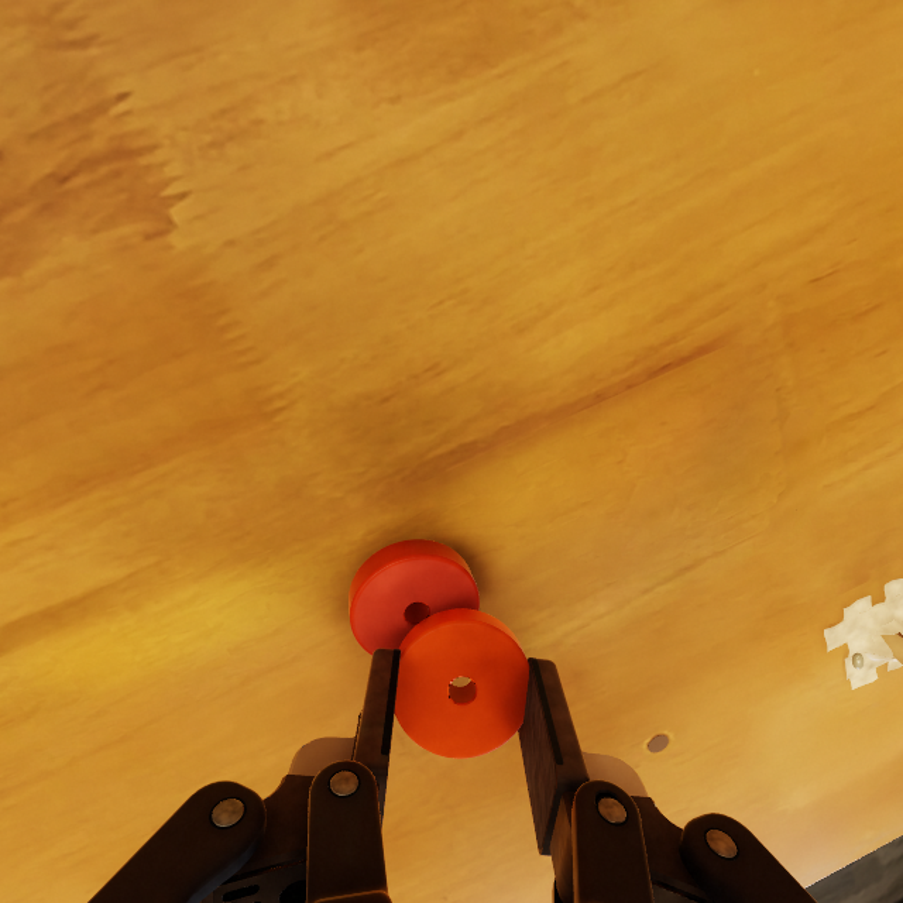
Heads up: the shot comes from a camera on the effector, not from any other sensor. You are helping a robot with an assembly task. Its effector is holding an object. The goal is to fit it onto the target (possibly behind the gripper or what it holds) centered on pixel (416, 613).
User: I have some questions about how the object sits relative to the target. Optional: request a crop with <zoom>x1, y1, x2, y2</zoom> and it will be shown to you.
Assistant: <zoom>290, 460, 620, 790</zoom>
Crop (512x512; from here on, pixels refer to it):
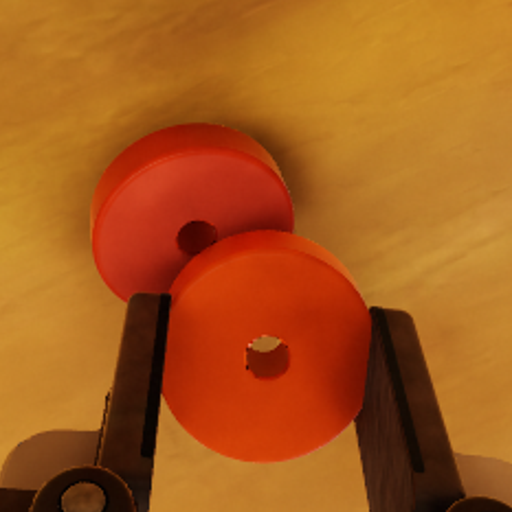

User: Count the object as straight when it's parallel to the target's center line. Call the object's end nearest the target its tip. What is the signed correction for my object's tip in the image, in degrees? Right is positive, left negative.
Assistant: -5°

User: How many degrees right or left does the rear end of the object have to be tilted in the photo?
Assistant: 5° right.

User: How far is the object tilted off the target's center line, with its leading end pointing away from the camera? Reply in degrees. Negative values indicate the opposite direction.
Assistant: 19

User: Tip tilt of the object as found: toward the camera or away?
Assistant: As found, the tip is tilted 19° away from the camera.

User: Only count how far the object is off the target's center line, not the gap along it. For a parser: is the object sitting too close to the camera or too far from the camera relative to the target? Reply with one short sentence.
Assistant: It is too far from the camera.

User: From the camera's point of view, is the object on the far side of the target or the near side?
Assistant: The far side

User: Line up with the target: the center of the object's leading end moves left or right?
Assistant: left

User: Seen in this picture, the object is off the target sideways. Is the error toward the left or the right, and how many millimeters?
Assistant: Toward the right, 7 mm
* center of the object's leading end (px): [263, 331]
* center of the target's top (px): [196, 238]
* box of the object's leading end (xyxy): [159, 228, 367, 431]
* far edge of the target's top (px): [219, 315]
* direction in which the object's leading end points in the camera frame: [-0.05, -0.05, 1.00]
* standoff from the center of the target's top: 10 mm
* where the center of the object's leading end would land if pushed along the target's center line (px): [251, 291]
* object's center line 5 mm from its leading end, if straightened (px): [270, 352]
